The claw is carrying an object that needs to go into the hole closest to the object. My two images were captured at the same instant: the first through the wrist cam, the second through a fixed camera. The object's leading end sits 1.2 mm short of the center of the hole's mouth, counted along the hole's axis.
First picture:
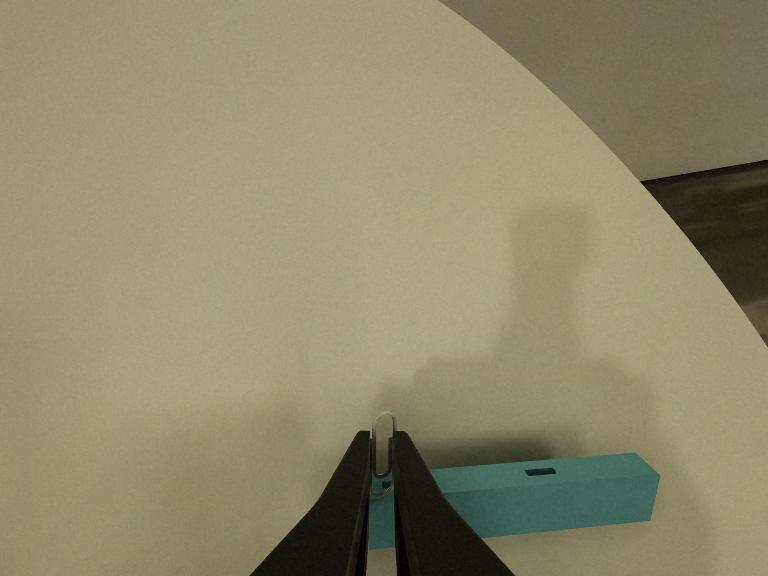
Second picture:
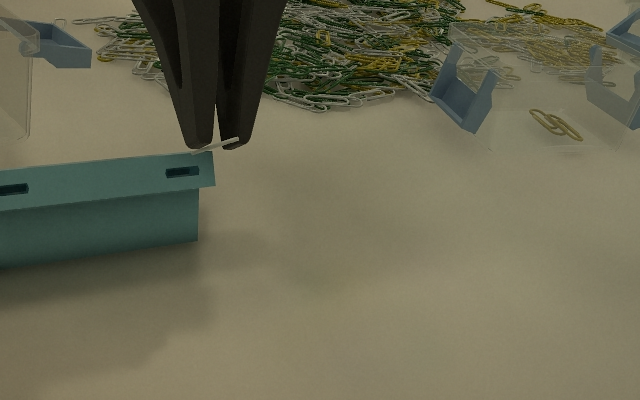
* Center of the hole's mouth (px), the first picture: (397, 484)
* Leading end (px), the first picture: (381, 496)
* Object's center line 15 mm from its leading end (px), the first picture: (382, 454)
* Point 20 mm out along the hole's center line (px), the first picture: (398, 426)
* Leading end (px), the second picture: (200, 150)
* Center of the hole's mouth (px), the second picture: (182, 172)
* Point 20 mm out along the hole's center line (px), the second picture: (202, 174)
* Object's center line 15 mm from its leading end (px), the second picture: (215, 145)
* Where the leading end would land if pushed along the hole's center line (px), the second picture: (199, 150)
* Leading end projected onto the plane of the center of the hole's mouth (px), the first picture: (381, 499)
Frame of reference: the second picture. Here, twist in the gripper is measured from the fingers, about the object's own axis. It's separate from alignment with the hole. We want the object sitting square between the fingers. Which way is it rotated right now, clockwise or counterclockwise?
Right now it's rotated counterclockwise, by 18°.
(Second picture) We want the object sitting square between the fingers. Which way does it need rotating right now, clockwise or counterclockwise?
It needs rotating clockwise, by 18°.
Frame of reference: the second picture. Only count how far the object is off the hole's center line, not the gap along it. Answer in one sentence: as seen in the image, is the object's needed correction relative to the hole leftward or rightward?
Its needed correction is leftward.
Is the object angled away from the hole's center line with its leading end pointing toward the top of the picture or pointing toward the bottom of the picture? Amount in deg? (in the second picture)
5° down
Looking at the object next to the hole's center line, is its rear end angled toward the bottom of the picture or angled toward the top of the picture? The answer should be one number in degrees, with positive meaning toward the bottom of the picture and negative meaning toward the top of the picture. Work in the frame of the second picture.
-5
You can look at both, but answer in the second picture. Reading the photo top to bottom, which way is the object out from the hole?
Toward the top
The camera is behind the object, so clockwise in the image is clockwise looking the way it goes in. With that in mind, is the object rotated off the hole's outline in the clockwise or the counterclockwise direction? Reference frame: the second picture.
It's rotated off in the counterclockwise direction.
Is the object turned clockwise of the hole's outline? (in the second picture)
No.
